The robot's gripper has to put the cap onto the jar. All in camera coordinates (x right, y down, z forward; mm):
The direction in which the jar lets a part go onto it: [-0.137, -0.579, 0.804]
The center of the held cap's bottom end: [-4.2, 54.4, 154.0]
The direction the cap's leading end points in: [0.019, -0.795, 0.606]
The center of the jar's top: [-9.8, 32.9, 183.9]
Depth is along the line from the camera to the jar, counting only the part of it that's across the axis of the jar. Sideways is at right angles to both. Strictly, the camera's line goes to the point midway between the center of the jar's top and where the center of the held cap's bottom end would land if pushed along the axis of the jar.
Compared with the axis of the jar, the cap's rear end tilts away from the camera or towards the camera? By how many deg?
17 deg away
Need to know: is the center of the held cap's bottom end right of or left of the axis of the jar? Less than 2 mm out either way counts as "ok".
ok
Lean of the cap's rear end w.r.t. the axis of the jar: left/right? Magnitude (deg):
10 deg left
